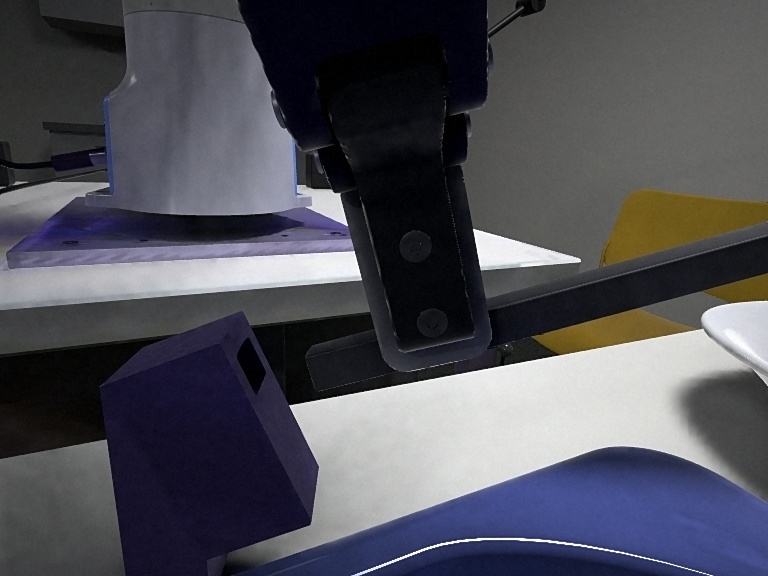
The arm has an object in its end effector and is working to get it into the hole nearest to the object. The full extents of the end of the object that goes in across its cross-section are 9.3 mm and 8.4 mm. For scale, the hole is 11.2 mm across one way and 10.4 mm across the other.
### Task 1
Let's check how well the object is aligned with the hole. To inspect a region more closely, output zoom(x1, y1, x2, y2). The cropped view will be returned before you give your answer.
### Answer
zoom(190, 300, 380, 490)
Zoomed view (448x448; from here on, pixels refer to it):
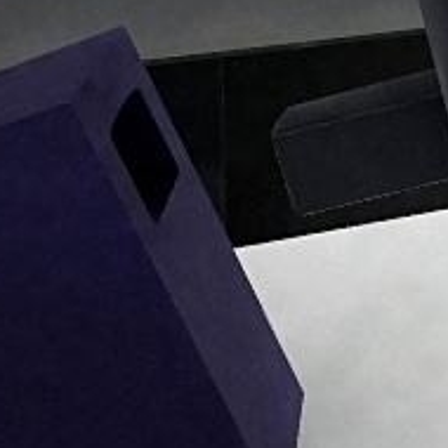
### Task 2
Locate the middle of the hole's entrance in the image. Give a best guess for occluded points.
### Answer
x=146, y=152
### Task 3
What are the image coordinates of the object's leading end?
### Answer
x=290, y=160
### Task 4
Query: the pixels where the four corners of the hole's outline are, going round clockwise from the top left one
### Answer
x=136, y=82, x=180, y=171, x=156, y=227, x=106, y=130
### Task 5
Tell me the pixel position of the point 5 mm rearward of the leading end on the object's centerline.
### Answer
x=341, y=146
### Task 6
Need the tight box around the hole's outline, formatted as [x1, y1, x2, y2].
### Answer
[106, 82, 180, 227]
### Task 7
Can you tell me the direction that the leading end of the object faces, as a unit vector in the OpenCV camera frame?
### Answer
[-0.96, 0.27, 0.07]
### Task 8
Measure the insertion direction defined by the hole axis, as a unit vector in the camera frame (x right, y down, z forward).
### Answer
[-0.94, 0.34, 0.06]
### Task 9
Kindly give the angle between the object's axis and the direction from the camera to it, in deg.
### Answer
75°
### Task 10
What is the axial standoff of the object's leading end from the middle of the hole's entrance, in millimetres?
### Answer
13.0 mm
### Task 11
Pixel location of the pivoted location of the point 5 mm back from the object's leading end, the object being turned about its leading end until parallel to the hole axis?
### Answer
x=340, y=142
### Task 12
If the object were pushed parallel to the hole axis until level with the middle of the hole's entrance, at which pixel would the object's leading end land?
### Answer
x=160, y=207
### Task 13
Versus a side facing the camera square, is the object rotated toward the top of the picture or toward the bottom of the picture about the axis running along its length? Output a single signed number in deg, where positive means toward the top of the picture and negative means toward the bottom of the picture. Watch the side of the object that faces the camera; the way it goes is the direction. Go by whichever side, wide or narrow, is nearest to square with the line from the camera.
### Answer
-16
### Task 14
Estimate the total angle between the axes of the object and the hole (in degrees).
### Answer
5°
